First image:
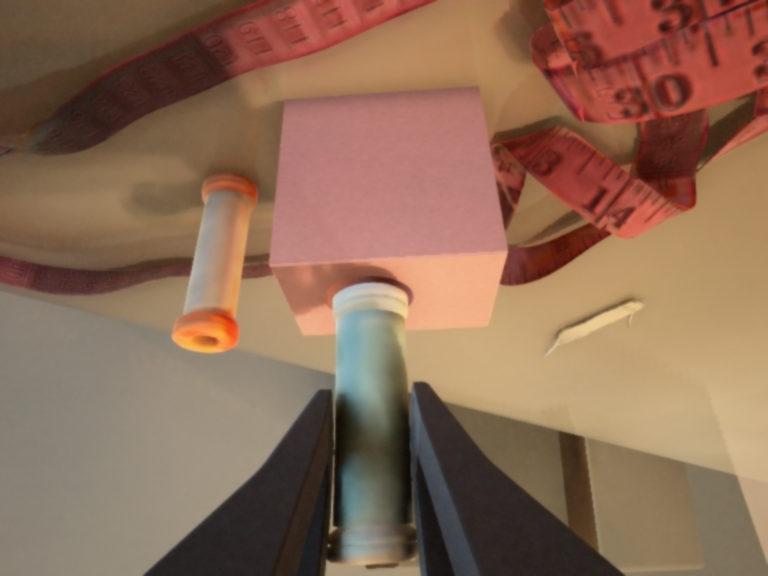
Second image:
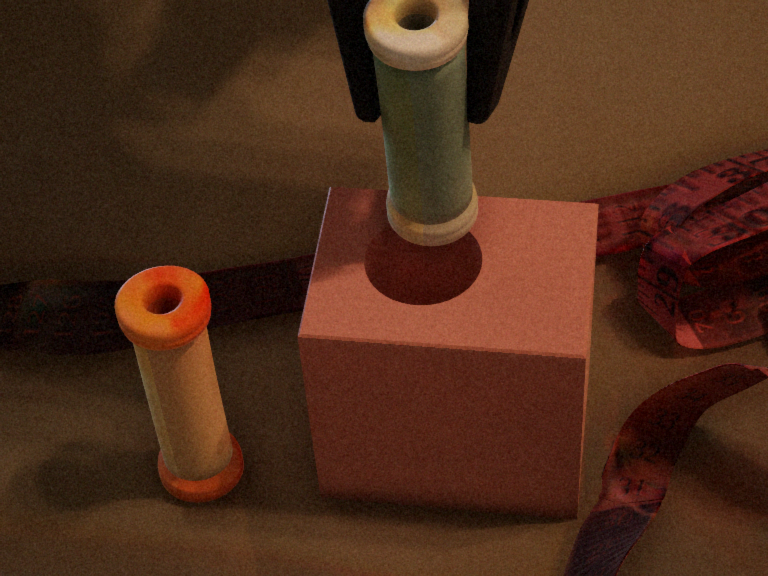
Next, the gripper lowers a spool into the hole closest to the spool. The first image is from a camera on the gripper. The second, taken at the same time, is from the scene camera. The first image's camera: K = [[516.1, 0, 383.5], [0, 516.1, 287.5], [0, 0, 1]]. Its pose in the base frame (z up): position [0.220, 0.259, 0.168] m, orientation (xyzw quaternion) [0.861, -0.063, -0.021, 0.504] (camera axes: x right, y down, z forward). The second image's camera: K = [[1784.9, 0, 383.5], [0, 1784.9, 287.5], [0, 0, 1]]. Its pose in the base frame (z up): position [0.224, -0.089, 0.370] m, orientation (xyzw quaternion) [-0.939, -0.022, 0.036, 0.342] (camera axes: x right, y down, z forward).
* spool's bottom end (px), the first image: (370, 296)
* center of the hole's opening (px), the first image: (369, 298)
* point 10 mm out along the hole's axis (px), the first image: (369, 334)
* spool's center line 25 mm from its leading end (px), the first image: (371, 399)
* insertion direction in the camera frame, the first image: [-0.03, -0.87, 0.49]
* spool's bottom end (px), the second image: (432, 212)
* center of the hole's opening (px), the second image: (423, 259)
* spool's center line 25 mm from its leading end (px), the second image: (425, 131)
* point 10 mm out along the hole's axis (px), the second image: (421, 225)
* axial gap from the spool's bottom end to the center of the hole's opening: 4.1 mm
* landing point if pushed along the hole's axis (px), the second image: (433, 226)
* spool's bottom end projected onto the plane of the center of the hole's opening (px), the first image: (369, 281)
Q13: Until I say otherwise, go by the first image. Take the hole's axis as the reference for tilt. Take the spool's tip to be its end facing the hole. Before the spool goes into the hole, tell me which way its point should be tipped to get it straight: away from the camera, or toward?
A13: Away
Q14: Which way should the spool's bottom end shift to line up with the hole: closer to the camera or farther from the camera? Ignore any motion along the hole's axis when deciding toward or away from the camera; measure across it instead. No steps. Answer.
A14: farther
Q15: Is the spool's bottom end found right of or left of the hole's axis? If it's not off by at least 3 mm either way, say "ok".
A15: ok
